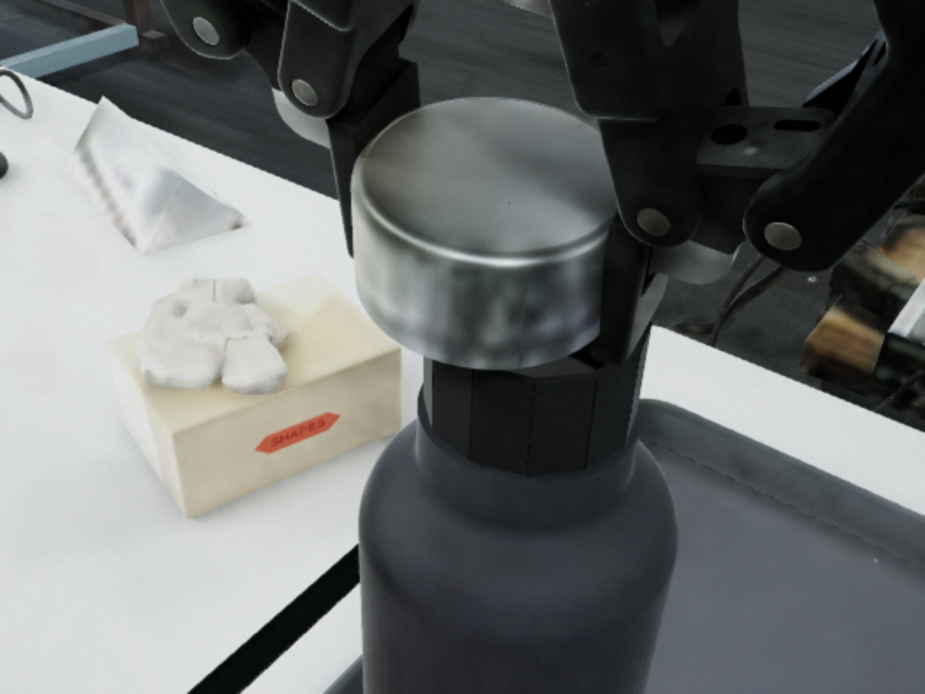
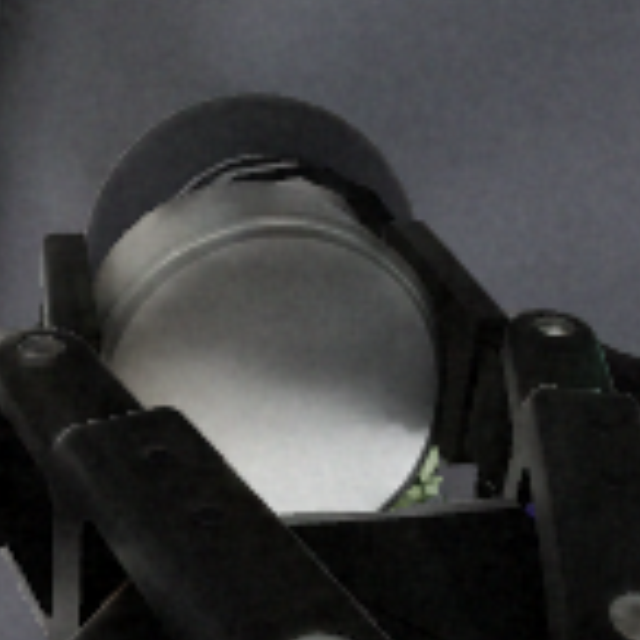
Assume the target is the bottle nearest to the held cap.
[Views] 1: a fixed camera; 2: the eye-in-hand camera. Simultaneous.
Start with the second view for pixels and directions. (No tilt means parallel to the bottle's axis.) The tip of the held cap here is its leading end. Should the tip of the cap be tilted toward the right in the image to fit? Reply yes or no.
yes
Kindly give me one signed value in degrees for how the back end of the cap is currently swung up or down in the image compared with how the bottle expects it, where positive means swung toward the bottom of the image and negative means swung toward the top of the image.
+7.9°
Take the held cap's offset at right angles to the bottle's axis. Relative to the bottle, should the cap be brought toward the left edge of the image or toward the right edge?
It should be brought toward the right edge.
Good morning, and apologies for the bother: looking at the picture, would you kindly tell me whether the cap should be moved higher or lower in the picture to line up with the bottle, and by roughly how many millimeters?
Higher, by 5 mm
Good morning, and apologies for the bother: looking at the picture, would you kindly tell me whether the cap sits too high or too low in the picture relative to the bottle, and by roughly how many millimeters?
Too low, by 5 mm
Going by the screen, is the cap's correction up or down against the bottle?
The correction is up on the screen.
